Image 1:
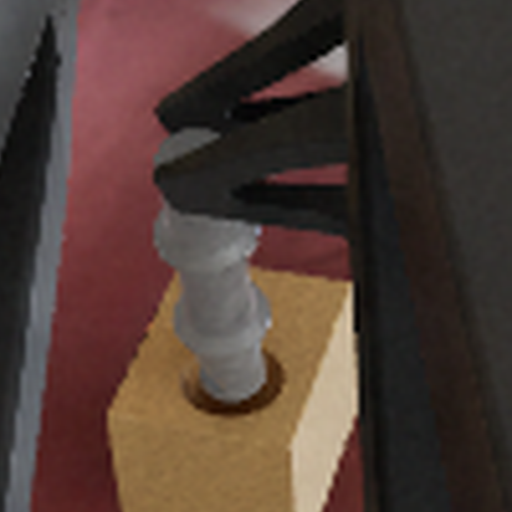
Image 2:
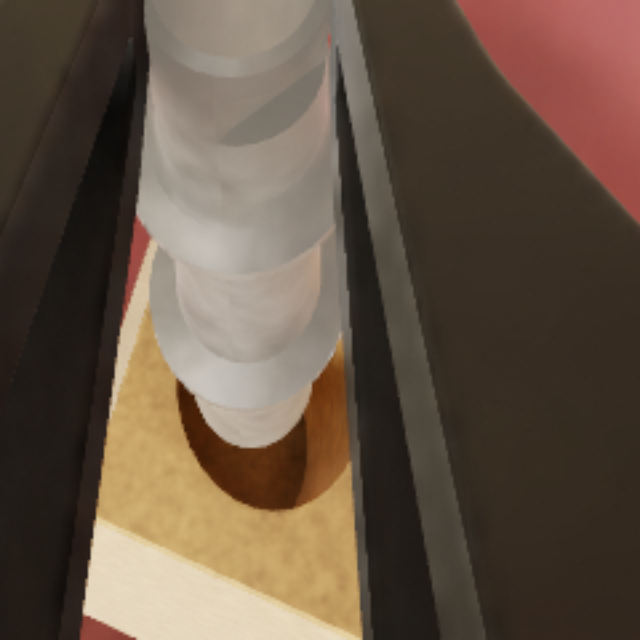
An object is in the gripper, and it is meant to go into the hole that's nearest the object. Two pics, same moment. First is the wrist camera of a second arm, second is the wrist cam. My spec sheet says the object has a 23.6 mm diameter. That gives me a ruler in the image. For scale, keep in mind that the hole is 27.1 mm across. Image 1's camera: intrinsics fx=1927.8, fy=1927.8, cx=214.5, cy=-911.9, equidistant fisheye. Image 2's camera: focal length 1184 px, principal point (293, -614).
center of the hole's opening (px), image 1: (231, 379)
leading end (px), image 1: (233, 376)
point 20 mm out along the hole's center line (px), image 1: (227, 330)
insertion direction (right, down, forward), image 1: [0.06, 0.98, 0.18]
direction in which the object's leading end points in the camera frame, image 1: [0.09, 0.91, 0.40]
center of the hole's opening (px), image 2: (272, 378)
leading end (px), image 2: (253, 371)
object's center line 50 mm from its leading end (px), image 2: (246, 226)
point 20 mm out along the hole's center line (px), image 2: (306, 335)
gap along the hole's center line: 5.7 mm
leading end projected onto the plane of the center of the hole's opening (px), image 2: (244, 382)
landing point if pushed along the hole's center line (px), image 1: (234, 390)

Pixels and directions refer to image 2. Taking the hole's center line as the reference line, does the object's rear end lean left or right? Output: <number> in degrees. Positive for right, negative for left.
-13

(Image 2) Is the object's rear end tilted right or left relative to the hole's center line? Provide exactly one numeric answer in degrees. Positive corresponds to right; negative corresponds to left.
-13

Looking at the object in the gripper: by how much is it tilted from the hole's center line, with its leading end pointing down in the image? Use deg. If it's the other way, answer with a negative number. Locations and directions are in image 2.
+2

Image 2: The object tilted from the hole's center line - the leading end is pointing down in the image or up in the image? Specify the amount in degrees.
down, 2 deg

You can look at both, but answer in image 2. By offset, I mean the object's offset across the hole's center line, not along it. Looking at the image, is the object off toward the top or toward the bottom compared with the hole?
It's off toward the bottom of the image.

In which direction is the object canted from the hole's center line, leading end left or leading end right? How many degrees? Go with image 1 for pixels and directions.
right, 2 deg

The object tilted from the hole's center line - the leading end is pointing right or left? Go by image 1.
right
